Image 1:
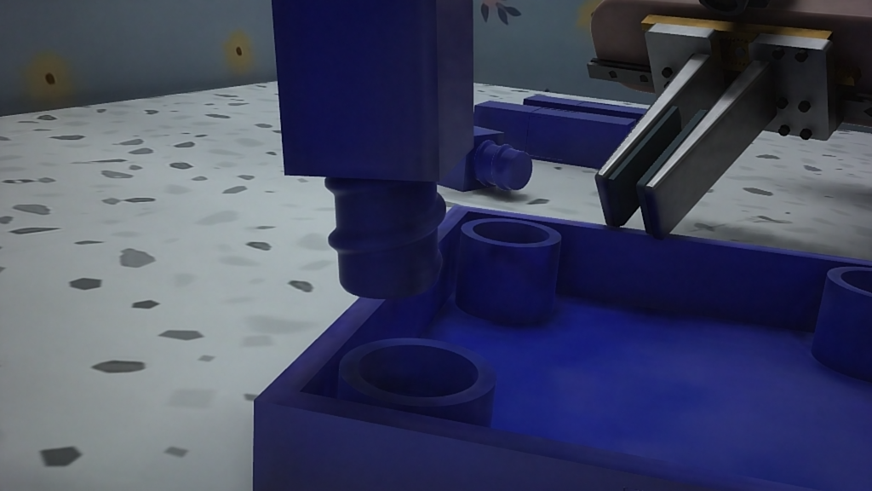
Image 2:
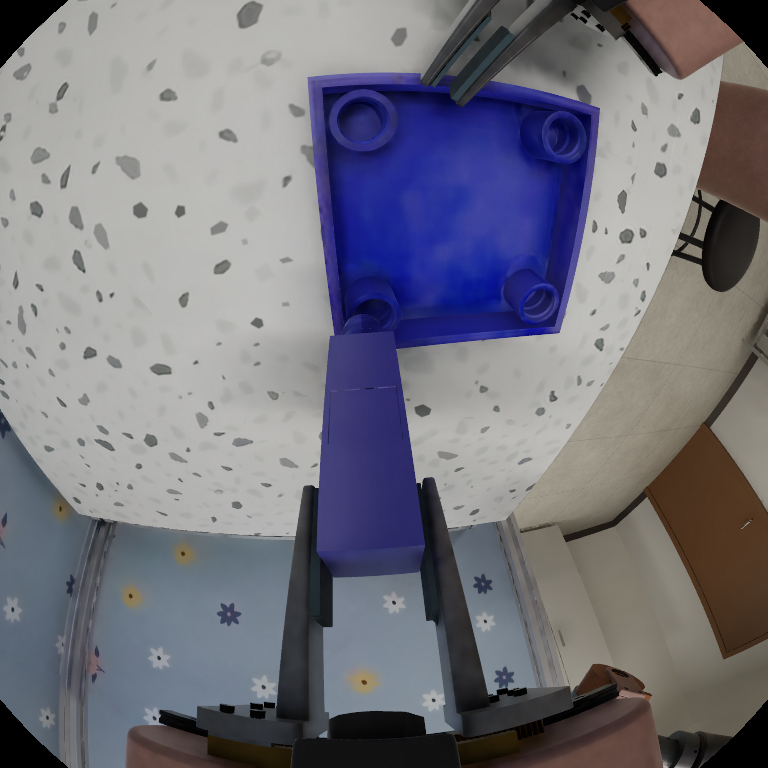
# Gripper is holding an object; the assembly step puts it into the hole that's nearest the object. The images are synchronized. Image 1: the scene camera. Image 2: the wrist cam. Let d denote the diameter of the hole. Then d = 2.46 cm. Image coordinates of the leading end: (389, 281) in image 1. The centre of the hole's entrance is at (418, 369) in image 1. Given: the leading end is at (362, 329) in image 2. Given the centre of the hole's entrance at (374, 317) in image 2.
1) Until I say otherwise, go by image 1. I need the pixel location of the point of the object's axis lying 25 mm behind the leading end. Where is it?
(384, 163)

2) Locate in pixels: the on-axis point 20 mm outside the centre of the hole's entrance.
(424, 278)

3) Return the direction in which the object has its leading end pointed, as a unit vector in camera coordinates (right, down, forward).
[0.02, 0.95, 0.31]

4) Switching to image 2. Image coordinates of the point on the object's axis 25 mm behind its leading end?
(363, 357)

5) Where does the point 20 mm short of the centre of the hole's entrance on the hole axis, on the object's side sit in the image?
(378, 335)

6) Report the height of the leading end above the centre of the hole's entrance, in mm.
17

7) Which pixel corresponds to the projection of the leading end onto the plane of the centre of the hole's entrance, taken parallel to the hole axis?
(360, 314)

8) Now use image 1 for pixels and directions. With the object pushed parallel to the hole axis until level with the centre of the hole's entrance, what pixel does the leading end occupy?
(384, 357)

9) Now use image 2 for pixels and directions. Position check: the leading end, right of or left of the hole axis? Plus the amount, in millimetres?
8 mm left

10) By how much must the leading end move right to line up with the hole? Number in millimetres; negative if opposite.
8

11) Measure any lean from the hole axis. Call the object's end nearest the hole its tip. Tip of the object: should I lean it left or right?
Left.

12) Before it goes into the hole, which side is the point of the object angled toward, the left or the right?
It's angled toward the right.

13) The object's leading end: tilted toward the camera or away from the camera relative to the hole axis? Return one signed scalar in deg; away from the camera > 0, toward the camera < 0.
-2

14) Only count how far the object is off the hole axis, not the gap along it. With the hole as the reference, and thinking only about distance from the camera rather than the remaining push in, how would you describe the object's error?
Closer to the camera than the target

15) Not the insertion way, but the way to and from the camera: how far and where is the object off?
4 mm too close to the camera

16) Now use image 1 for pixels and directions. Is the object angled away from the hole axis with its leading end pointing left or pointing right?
Right

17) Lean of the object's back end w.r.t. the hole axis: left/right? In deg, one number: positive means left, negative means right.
5
